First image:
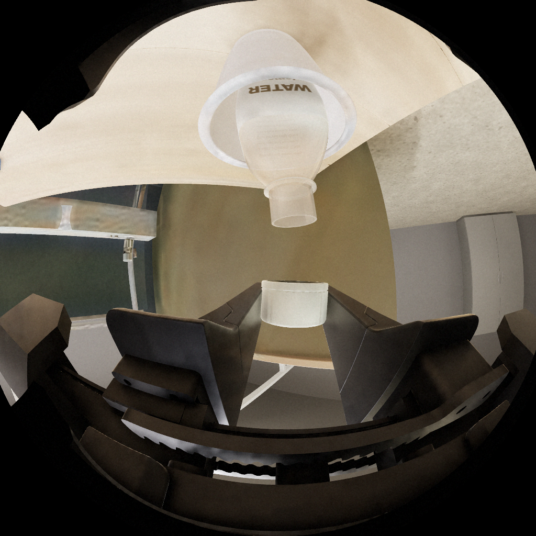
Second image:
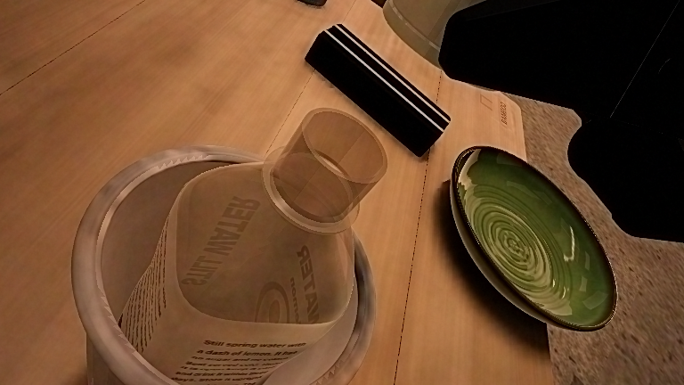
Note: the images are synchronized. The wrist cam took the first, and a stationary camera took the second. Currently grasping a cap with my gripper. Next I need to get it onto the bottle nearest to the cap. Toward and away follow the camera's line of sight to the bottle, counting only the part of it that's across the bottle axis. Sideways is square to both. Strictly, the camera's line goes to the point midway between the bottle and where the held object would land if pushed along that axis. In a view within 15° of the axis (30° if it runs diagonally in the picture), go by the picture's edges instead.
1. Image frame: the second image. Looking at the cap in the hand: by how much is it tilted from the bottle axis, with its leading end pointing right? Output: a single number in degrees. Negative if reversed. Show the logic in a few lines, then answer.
Leading end at (445, 46)
10 mm back along its center line: (472, 5)
If it were straight, that would be at (475, 9)
The difference has a component of 4.6 px left
At about 4.79 px/mm, that's 4.6 / 4.79 = 1.0 mm
Its tail end leans asin(1.0 / 10) = 6° that way, so its leading end points right
So: 6
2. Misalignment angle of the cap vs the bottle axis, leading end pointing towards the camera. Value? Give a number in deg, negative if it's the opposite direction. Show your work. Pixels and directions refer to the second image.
Leading end at (445, 46)
10 mm back along its center line: (472, 5)
If it were straight, that would be at (475, 9)
The difference has a component of 1.2 px away from the camera
At about 1.36 px/mm, that's 1.2 / 1.36 = 0.9 mm
Its tail end leans asin(0.9 / 10) = 5° that way, so its leading end points towards the camera
So: 5
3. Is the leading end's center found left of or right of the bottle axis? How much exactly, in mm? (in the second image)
3.9 mm right
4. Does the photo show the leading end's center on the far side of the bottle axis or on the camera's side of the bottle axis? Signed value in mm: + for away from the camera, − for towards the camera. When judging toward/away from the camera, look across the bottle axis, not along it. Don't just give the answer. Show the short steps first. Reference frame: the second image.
The second image: leading end at (445, 46), bottle at (346, 143)
The first image: leading end at (295, 281), bottle at (294, 221)
Let g be the gap along the axis, d the offset away from the second image's camera, and s the offset to the right in the second image
s ≈ 3.9 mm
In the second image it looks 30.3 mm out along the axis: 0.82 g + 0.58 d - 0.01 s = 30.3
In the first image it looks 28.5 mm out along the axis: 0.96 g - 0.19 d - 0.19 s = 28.5
Solving: g = 31.9 mm, d = 7.2 mm
So: 7.2
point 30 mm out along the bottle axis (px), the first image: (299, 277)
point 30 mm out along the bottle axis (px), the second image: (417, 51)
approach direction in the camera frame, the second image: [-0.50, 0.58, 0.64]
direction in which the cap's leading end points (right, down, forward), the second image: [-0.45, 0.68, 0.58]
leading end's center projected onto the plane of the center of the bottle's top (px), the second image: (368, 140)
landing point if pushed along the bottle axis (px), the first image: (288, 218)
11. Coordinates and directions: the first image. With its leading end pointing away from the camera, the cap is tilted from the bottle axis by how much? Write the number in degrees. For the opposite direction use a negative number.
-1
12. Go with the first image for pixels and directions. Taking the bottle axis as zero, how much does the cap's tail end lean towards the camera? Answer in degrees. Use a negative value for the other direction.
-1
